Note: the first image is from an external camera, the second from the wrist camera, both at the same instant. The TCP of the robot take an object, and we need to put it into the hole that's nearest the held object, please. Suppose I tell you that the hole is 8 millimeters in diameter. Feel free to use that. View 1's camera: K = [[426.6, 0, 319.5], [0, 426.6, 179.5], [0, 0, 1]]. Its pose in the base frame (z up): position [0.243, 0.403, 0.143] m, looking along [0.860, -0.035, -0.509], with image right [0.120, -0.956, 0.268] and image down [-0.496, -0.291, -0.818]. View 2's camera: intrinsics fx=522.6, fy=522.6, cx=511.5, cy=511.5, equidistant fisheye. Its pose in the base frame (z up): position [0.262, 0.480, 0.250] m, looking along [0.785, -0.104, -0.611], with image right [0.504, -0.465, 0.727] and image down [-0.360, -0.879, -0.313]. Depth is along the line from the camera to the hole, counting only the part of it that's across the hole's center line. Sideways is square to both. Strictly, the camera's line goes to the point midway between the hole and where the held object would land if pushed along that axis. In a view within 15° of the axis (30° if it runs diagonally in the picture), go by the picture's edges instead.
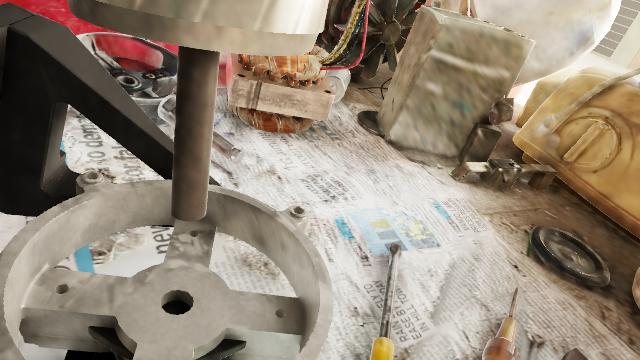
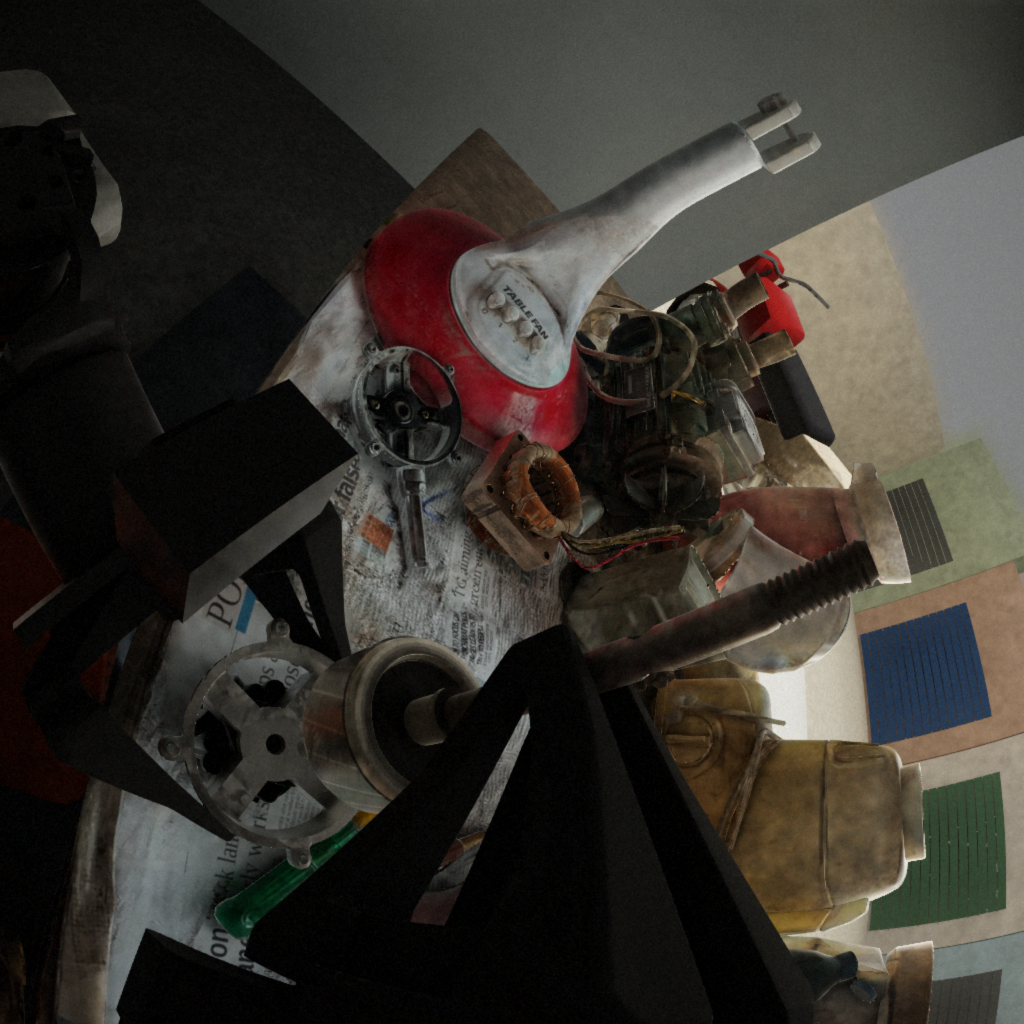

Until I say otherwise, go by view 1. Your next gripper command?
Tilt the object's tail end 3.5° right and 7.3° closer to the camera, pivoting on its leading end. Then guide it straight in.
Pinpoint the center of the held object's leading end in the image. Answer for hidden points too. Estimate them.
(188, 212)
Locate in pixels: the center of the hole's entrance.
(177, 302)
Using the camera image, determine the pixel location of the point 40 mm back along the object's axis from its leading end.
(200, 31)
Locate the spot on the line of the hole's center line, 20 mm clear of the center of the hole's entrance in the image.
(185, 246)
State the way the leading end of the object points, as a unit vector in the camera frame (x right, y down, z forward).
[-0.19, 0.89, 0.42]
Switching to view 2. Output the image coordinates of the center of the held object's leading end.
(307, 748)
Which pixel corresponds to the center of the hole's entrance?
(275, 744)
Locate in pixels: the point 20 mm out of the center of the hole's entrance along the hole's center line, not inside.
(295, 747)
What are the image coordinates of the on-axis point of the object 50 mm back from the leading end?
(389, 730)
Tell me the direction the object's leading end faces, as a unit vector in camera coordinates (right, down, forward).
[-0.73, 0.43, 0.53]
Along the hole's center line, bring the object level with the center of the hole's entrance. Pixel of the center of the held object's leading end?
(275, 743)
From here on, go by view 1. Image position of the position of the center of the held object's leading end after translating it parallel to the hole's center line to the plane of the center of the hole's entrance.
(175, 301)
